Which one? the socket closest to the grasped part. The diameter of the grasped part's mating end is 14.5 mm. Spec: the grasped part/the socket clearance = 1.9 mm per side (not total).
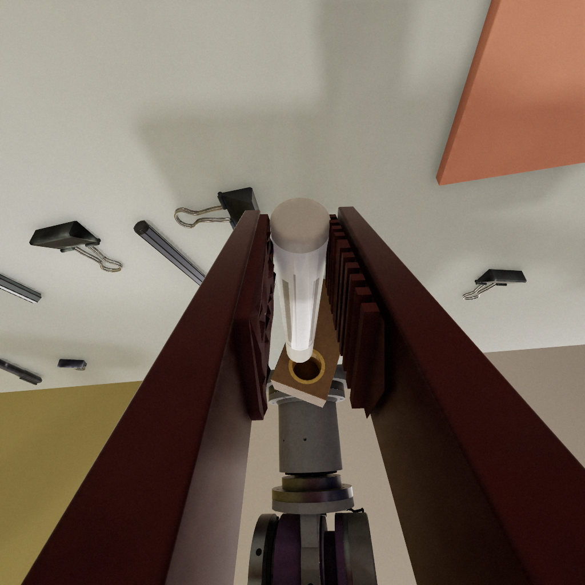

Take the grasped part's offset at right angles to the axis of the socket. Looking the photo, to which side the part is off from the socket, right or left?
Left
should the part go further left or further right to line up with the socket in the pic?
further right
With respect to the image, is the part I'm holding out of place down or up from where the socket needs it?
up
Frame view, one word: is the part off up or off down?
up
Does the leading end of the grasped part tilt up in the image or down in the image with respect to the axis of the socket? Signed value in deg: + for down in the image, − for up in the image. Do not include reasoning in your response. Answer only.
-1
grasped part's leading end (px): [299, 350]
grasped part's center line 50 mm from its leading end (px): [299, 314]
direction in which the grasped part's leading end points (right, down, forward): [0.02, 0.47, 0.88]
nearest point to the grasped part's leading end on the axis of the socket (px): [307, 354]
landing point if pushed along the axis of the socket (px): [299, 361]
